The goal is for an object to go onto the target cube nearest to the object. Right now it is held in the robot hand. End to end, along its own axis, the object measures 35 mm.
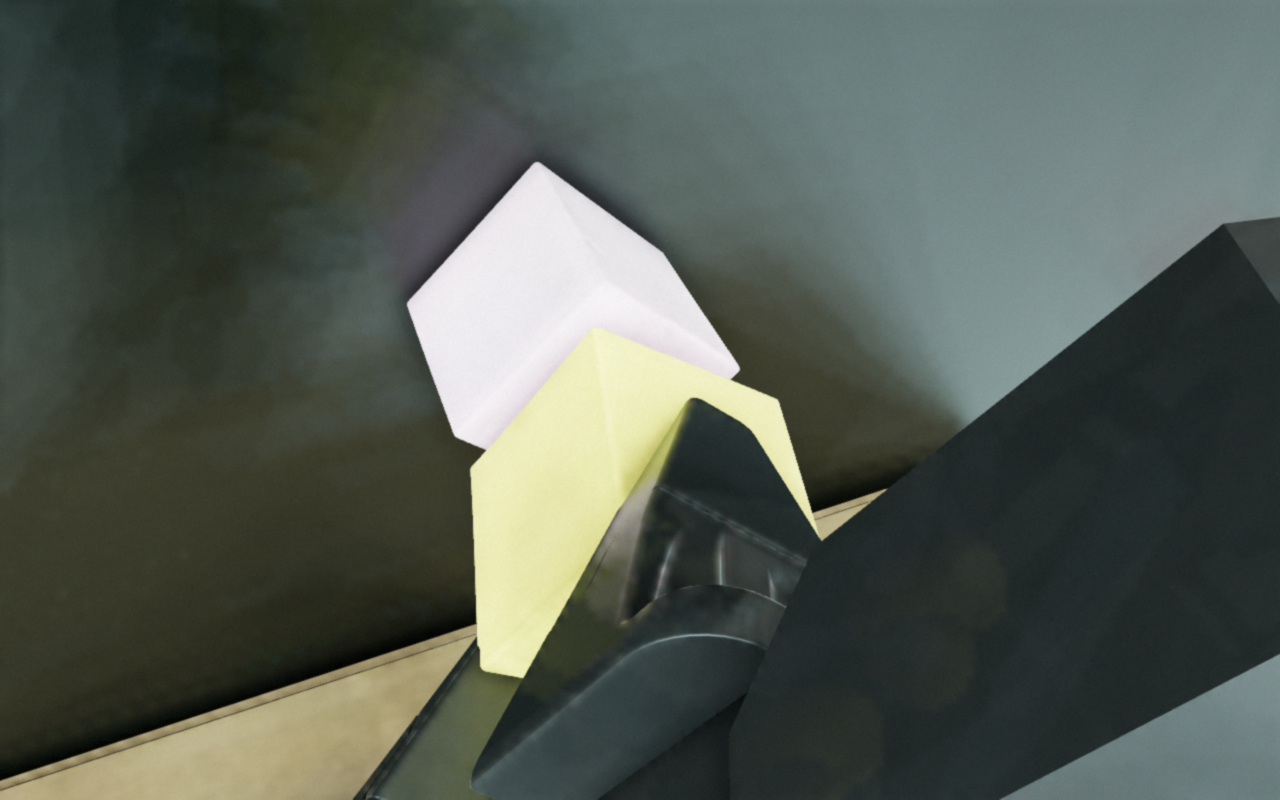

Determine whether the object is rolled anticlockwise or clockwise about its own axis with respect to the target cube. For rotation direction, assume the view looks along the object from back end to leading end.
anticlockwise
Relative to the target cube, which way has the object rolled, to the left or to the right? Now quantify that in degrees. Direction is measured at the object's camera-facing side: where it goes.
left, 13°
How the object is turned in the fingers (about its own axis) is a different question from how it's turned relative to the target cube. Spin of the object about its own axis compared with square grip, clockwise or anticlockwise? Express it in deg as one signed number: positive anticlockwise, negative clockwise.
0
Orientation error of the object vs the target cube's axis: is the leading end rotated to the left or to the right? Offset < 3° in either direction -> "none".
right
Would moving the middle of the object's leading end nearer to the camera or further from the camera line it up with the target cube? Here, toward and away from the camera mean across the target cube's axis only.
further
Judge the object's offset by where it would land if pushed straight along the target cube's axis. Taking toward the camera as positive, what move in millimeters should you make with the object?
-1.9 mm
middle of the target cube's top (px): [603, 403]
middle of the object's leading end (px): [622, 431]
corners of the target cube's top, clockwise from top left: [606, 279], [744, 370], [601, 503], [451, 438]
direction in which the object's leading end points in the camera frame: [-0.14, -0.74, 0.66]
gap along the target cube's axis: 8.8 mm
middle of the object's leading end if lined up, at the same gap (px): [623, 440]
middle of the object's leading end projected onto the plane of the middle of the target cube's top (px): [603, 394]
